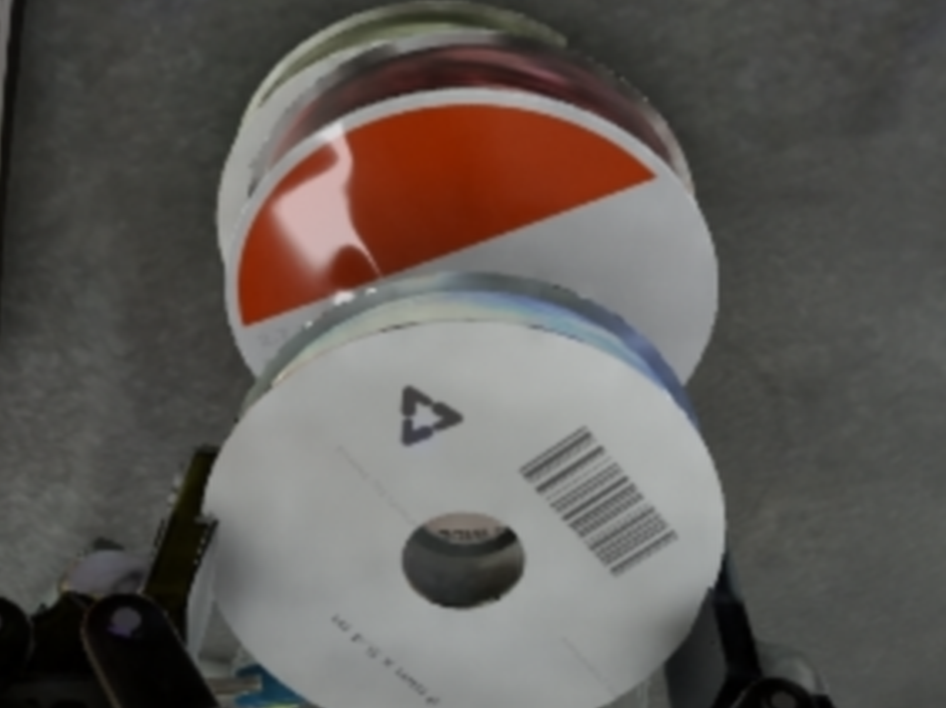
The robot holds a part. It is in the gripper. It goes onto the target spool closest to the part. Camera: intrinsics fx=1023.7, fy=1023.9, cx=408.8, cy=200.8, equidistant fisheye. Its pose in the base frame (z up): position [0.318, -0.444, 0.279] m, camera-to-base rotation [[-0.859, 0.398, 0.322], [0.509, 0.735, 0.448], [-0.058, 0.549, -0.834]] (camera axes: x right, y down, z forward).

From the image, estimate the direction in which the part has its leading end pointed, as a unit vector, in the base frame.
[0.16, 0.23, -0.96]
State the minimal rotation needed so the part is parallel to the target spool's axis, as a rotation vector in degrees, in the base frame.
[-14, 9, 0]
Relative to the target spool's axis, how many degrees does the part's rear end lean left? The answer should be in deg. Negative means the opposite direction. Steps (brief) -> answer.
Leading end at (466, 494)
10 mm back along its center line: (466, 528)
If it were straight, that would be at (465, 540)
The difference has a component of 1.3 px right
At about 6.1 px/mm, that's 1.3 / 6.1 = 0.2 mm
Its rear end leans asin(0.2 / 10) = 1° that way, so its leading end points left
Answer: -1
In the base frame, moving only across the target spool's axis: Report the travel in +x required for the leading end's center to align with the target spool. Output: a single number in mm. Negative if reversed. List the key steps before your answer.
Move right ≈ 0.2 mm, along [-0.87, 0.49, 0.00]
Move away from the camera ≈ -6.3 mm, along [0.49, 0.87, 0.00]
x: 0.2 × -0.87 + -6.3 × 0.49 = -3.3 mm
Answer: -3.3
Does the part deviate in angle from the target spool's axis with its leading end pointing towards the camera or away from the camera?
away
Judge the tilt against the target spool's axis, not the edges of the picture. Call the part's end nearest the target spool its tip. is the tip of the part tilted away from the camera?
yes
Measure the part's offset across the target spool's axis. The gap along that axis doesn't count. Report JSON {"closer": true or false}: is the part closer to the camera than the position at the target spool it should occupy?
{"closer": false}
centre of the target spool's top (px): (471, 315)
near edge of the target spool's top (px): (473, 91)
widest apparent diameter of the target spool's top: 495 px
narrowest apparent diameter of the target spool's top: 385 px
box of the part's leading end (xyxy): [228, 271, 702, 668]
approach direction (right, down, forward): [0.06, -0.55, 0.83]
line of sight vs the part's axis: 33 degrees
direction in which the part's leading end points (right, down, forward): [0.04, -0.29, 0.96]
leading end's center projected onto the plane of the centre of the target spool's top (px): (469, 340)
